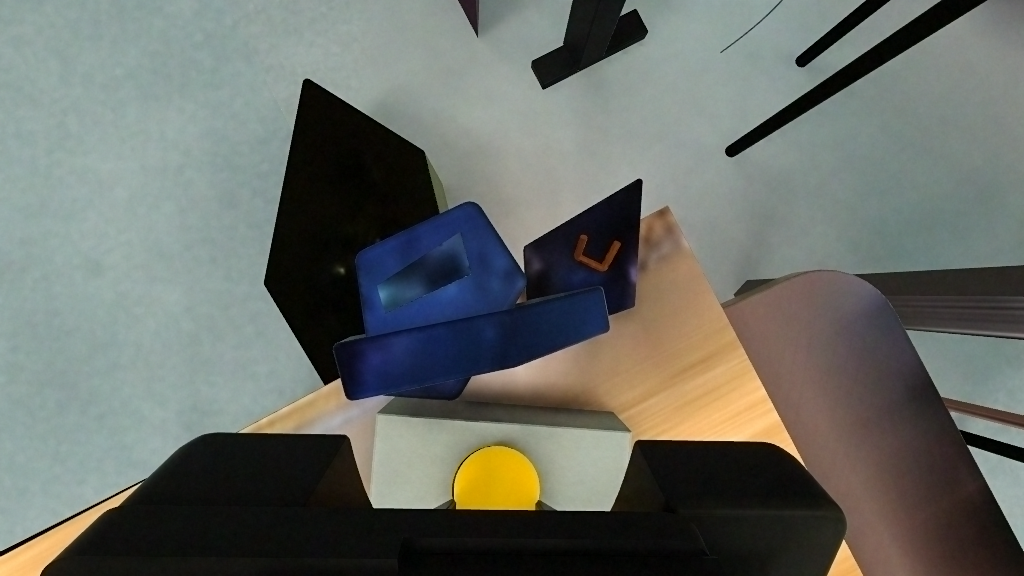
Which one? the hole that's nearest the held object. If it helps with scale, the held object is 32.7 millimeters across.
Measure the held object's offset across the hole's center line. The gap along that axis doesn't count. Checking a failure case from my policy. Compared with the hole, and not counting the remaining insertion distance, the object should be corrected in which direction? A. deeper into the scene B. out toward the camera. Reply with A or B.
A
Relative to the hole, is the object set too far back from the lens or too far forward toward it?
Too far forward toward the lens, 2 mm.
